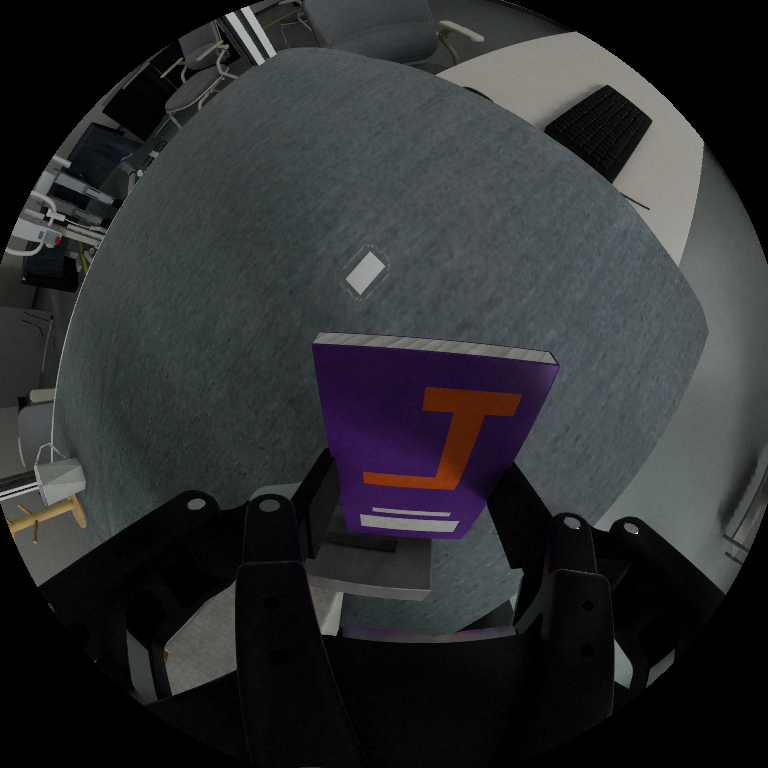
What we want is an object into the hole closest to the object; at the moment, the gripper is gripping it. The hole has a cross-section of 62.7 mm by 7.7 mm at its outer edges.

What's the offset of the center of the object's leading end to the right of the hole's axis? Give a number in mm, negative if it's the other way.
35.0

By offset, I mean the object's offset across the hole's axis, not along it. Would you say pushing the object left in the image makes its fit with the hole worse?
No

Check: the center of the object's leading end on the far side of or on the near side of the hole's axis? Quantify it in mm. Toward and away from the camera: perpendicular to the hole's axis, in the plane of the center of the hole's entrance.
5.3 mm to the far side

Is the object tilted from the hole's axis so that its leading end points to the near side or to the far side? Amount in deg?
4 deg to the far side

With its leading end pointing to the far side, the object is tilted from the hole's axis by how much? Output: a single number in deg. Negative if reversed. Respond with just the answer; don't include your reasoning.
4

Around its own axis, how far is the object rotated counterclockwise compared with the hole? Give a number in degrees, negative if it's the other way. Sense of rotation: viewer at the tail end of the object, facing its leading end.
0

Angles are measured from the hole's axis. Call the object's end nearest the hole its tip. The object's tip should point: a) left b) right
a

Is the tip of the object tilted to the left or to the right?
The tip is tilted to the right.
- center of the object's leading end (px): (406, 531)
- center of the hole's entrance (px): (340, 539)
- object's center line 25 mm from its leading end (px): (410, 512)
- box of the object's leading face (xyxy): [347, 519, 462, 539]
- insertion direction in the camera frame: [-0.07, 0.82, 0.56]
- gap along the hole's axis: 7.7 mm
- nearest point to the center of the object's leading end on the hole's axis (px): (339, 533)
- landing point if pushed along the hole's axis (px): (404, 537)
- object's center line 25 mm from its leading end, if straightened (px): (413, 509)
